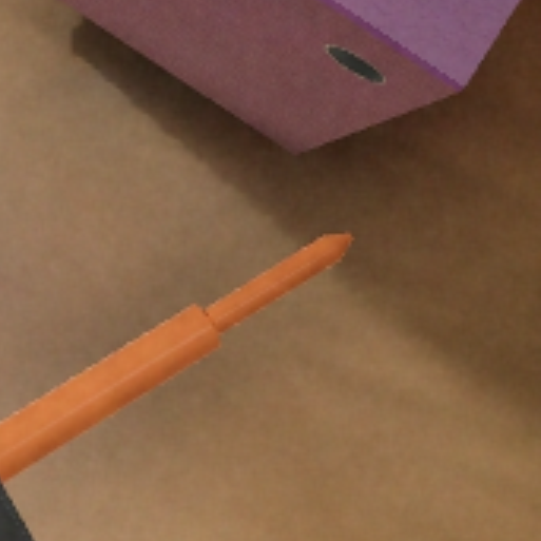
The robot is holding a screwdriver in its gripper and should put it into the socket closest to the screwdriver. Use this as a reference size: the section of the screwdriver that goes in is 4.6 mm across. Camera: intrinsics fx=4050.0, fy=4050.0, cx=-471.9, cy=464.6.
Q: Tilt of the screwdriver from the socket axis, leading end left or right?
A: Right
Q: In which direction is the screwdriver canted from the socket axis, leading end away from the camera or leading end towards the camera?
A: Away
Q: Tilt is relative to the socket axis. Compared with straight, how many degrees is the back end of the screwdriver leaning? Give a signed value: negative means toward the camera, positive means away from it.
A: -3.5°
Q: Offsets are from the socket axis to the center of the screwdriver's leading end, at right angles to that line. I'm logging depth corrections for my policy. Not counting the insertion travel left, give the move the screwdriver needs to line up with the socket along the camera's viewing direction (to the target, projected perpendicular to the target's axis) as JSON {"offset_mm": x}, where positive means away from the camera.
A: {"offset_mm": -3}
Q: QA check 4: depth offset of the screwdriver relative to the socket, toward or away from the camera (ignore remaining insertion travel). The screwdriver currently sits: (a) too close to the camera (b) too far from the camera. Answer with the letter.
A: b
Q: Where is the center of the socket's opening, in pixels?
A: [355, 64]
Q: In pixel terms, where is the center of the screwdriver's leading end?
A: [351, 236]
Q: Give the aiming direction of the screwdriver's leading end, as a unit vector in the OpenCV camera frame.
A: [0.85, -0.52, 0.05]
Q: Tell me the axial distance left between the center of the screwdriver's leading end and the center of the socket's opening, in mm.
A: 13 mm
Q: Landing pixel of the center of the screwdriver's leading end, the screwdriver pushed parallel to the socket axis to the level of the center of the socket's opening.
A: [427, 116]
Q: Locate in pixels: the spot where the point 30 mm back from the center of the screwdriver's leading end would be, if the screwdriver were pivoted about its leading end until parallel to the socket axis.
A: [167, 525]
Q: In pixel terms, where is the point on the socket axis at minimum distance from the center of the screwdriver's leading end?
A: [278, 184]
